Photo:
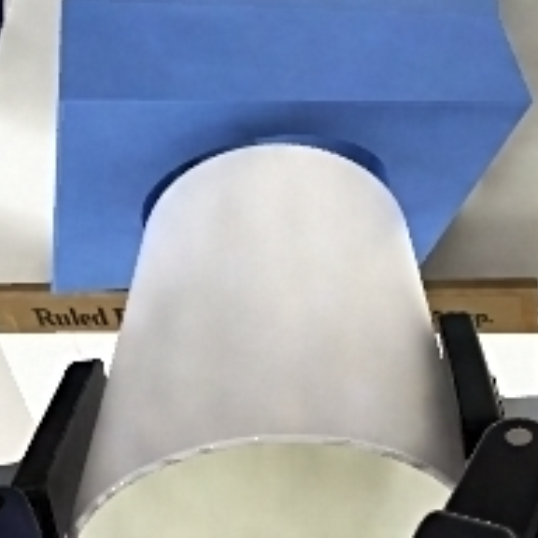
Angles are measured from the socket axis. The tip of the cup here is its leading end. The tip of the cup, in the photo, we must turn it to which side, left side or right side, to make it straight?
left
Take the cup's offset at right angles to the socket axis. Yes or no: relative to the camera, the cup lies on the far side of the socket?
No
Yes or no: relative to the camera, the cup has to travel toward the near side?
No
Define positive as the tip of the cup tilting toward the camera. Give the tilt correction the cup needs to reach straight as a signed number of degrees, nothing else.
22
